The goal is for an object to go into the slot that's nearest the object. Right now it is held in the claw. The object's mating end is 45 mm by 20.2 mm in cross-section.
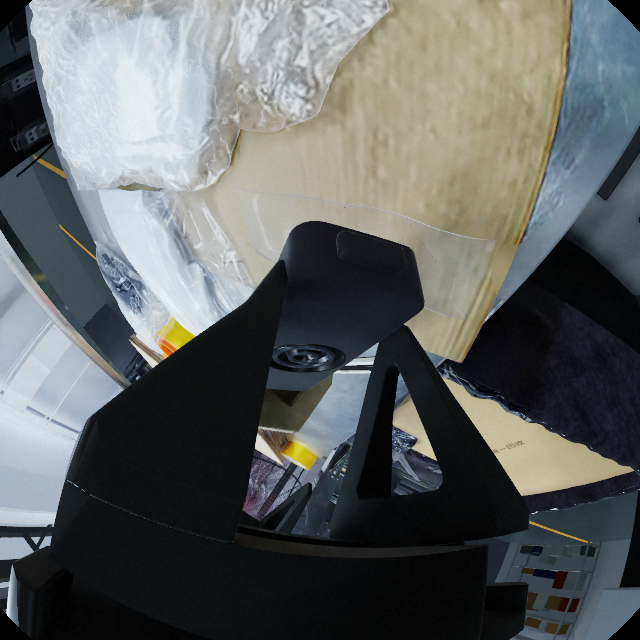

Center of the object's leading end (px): [273, 374]
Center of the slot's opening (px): [273, 373]
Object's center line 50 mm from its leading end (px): [295, 349]
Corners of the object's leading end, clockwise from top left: [246, 356], [301, 363], [301, 391], [244, 386]
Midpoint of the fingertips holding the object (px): [340, 304]
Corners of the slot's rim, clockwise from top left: [257, 339], [310, 383], [291, 408], [236, 362]
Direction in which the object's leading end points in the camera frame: [-0.36, 0.41, 0.84]
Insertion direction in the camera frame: [-0.36, 0.39, 0.85]
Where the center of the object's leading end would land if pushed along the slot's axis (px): [271, 376]

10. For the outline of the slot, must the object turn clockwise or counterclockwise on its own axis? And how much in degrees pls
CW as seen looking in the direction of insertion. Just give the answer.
Clockwise, 35°

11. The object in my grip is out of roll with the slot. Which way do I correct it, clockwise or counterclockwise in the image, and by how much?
Clockwise, by 35°.

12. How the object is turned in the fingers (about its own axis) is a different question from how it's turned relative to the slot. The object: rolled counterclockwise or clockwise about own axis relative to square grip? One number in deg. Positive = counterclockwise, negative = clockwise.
14

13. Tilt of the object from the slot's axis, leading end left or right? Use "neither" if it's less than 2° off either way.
neither

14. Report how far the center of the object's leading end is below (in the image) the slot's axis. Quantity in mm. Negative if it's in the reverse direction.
3

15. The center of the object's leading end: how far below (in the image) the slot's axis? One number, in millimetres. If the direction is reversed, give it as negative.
3

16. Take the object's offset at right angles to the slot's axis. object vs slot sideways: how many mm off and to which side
2 mm, left

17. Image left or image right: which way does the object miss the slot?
Image left
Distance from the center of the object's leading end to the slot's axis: 3 mm
